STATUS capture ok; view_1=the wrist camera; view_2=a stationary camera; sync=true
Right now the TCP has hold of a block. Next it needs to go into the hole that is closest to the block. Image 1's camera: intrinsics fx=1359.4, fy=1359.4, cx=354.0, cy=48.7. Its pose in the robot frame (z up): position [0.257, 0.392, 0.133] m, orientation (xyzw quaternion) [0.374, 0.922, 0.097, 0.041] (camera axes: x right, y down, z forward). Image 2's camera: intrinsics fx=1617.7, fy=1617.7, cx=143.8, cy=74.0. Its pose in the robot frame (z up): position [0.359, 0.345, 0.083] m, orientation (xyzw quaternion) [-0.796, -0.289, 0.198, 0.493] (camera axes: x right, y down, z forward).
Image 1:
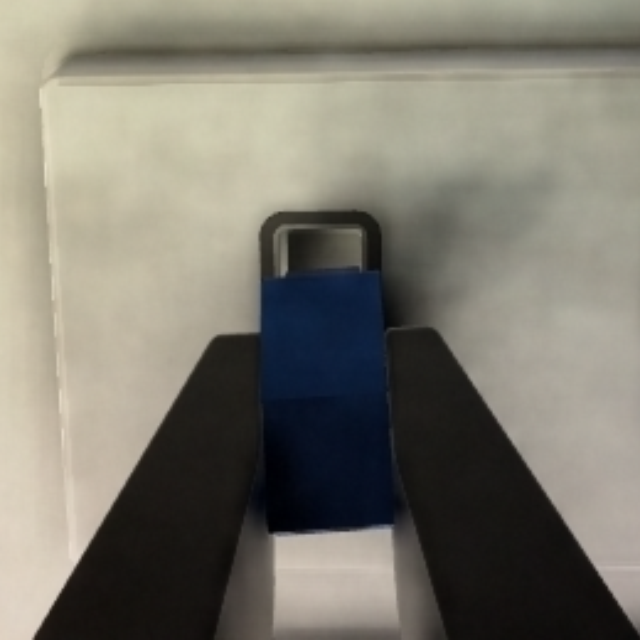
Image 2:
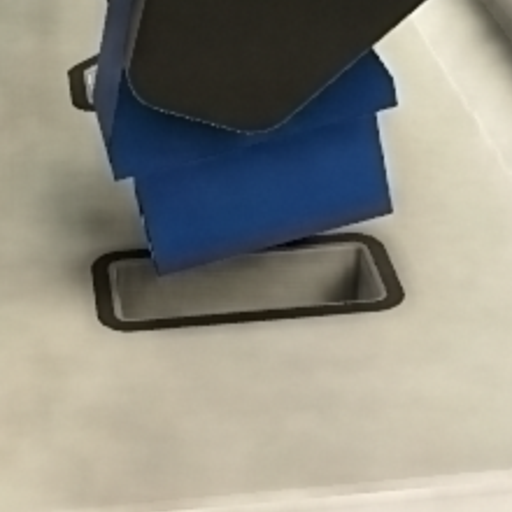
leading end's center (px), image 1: (329,368)
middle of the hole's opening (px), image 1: (322,329)
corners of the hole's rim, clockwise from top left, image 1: (278,230), (361,229), (364,425), (284,426)
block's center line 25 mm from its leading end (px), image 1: (327,459)
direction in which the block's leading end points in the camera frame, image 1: [-0.01, -0.03, 1.00]
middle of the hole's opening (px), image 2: (245,279)
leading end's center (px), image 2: (266,222)
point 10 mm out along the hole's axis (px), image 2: (244,165)
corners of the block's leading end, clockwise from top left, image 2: (145,232), (369,172), (393,213), (158,276)
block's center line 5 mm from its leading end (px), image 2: (254,166)
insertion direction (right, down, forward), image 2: [0.03, 0.90, 0.43]
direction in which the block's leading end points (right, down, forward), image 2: [0.21, 0.88, 0.42]
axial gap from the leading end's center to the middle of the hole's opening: 4 mm
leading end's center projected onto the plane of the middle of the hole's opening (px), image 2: (266,272)
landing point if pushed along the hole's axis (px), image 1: (330,347)

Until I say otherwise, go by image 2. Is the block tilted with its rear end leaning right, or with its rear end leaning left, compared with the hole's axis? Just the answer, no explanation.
left

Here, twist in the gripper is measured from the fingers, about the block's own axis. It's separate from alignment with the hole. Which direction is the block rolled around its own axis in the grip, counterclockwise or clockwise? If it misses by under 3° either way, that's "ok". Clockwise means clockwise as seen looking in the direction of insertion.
ok

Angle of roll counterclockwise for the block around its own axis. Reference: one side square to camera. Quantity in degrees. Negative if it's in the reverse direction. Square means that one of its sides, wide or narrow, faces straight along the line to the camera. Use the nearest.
+6

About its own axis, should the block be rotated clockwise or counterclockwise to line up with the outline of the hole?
clockwise

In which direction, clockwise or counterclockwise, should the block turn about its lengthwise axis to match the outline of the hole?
clockwise

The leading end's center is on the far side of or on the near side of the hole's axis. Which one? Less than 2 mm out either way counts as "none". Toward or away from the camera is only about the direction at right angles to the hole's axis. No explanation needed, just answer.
none
